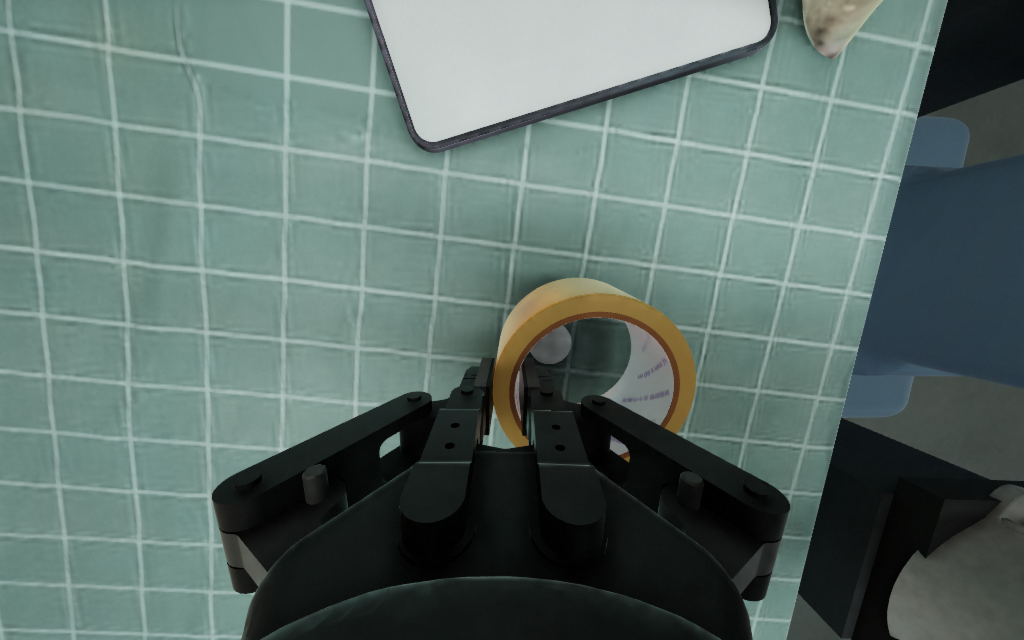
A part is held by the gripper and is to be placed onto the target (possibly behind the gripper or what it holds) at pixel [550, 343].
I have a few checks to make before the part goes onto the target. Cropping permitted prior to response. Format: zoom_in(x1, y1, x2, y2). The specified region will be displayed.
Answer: zoom_in(450, 250, 680, 480)
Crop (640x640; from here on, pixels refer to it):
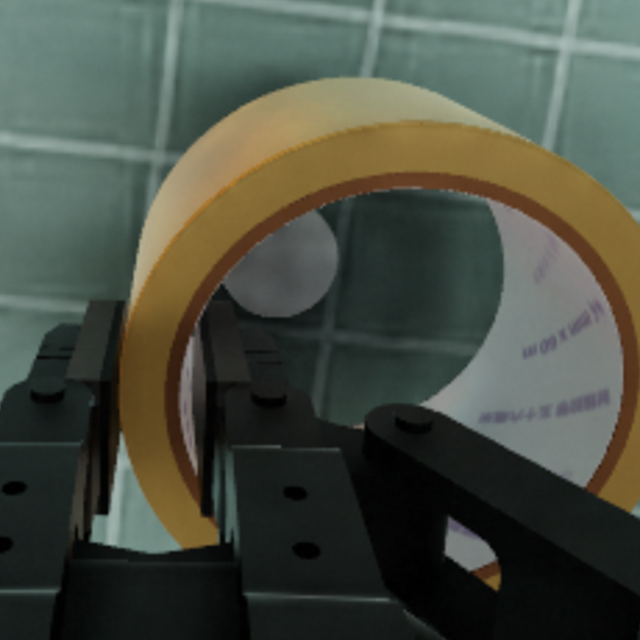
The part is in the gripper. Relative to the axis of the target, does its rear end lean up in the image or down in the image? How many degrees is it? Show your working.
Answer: Leading end at (341, 282)
50 mm back along its center line: (393, 388)
If it were straight, that would be at (417, 357)
The difference has a component of 32.0 px down in the image
At about 5.58 px/mm, that's 32.0 / 5.58 = 5.7 mm
Its rear end leans asin(5.7 / 50) = 7° that way, so its leading end points up in the image
=> down, 7°
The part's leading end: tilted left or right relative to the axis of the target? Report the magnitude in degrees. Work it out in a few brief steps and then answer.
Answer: Leading end at (341, 282)
50 mm back along its center line: (393, 388)
If it were straight, that would be at (417, 357)
The difference has a component of 21.1 px left
At about 5.72 px/mm, that's 21.1 / 5.72 = 3.7 mm
Its rear end leans asin(3.7 / 50) = 4° that way, so its leading end points right
=> right, 4°
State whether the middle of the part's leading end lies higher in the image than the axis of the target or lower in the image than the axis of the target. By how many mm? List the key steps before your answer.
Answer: Leading end at (341, 282), target at (280, 261)
Gap along the axis ≈ 6.8 mm
Pushed straight on, it lands at (334, 275)
Its miss has a component of 14.9 px down in the image
Scale that way ≈ 4.13 px/mm
Offset = 14.9 / 4.13 = 3.6 mm
=> lower, 3.6 mm
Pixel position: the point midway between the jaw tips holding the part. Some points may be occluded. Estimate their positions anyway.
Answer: (159, 365)
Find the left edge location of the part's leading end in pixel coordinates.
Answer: (135, 280)
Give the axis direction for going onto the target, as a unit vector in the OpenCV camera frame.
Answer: [-0.06, -0.15, 0.99]
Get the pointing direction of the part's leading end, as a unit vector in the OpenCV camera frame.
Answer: [0.01, -0.26, 0.96]
